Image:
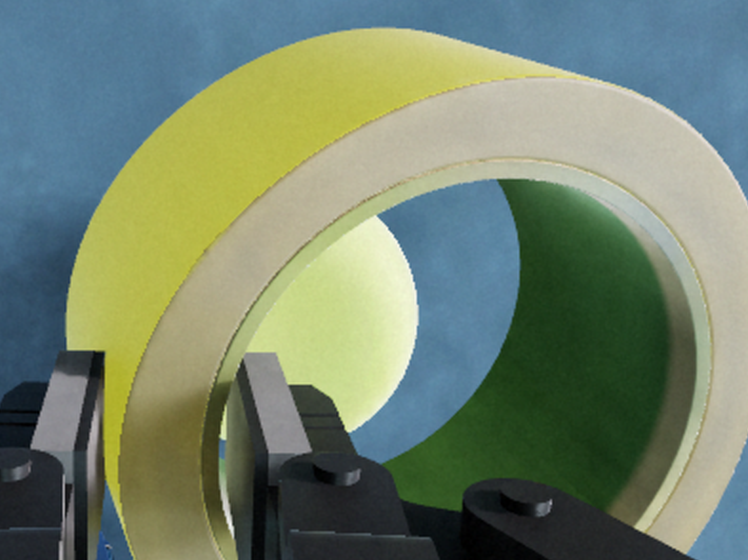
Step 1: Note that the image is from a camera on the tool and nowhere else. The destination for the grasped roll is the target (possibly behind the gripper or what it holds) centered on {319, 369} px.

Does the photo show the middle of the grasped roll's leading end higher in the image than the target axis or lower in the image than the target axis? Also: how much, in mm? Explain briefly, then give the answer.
Leading end at [338, 301], target at [319, 369]
Gap along the axis ≈ 14.4 mm
Pushed straight on, it lands at [314, 275]
Its miss has a component of 95.5 px toward the top of the picture
Scale that way ≈ 4.49 px/mm
Offset = 95.5 / 4.49 = 21.3 mm
Answer: Higher, 21.3 mm
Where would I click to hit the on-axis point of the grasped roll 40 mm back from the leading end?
[438, 397]
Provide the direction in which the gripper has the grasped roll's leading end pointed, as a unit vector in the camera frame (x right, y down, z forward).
[-0.22, -0.31, 0.92]
